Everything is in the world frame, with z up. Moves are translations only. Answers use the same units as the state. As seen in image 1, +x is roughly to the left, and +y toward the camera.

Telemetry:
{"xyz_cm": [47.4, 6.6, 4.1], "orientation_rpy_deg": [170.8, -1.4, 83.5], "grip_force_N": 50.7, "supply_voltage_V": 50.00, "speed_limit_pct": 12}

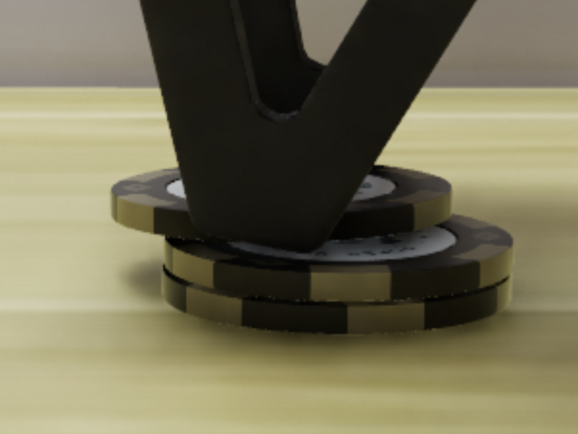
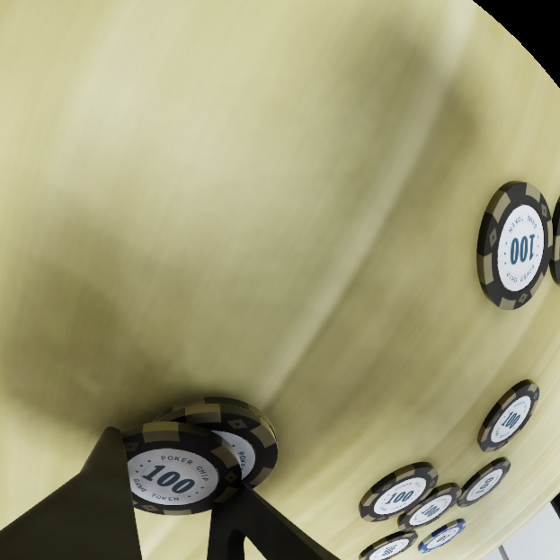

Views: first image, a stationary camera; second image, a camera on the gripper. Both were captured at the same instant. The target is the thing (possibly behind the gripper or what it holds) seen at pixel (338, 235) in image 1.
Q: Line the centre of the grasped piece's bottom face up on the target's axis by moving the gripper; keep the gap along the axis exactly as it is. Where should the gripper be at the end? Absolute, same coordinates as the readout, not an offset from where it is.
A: [46.7, 7.5, 4.1]
